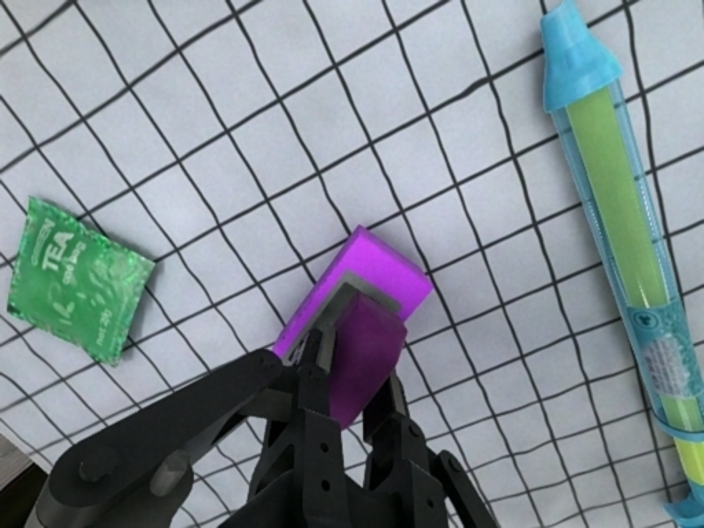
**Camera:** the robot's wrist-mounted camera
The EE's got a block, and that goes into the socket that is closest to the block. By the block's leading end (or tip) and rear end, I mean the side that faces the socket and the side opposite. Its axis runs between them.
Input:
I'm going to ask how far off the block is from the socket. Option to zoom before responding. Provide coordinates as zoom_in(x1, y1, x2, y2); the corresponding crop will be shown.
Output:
zoom_in(230, 240, 440, 450)
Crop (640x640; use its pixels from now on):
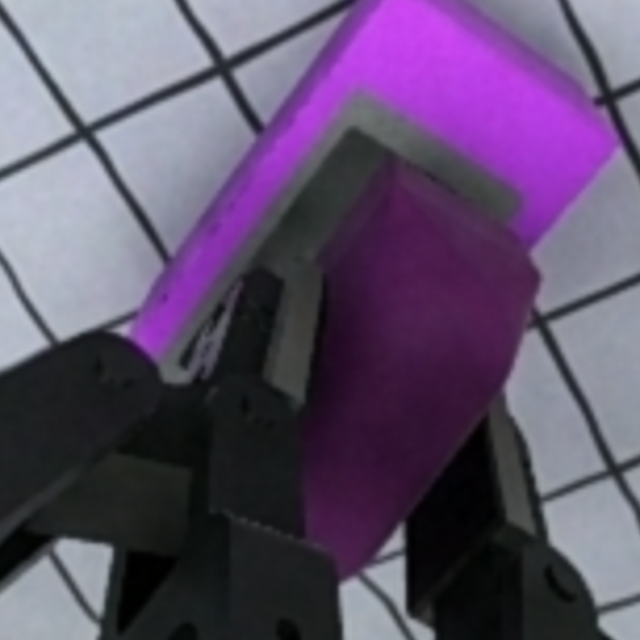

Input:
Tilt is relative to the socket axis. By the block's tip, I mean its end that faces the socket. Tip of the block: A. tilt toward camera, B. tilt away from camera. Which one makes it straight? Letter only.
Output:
A

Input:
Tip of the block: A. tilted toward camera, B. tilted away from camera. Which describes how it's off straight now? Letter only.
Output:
B

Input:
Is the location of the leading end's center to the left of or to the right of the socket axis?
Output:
right

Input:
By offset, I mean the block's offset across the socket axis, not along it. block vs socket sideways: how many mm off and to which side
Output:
8 mm, right

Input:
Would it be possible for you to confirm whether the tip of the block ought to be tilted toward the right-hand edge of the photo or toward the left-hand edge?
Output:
It ought to be tilted toward the right-hand edge.

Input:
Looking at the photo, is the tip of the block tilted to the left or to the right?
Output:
To the left.
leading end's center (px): (363, 324)
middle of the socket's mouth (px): (326, 291)
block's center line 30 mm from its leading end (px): (373, 417)
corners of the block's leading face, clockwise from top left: (389, 149), (523, 237), (340, 487), (206, 410)
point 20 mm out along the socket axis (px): (319, 352)
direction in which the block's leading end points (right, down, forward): [-0.06, -0.18, 0.98]
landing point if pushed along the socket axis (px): (365, 301)
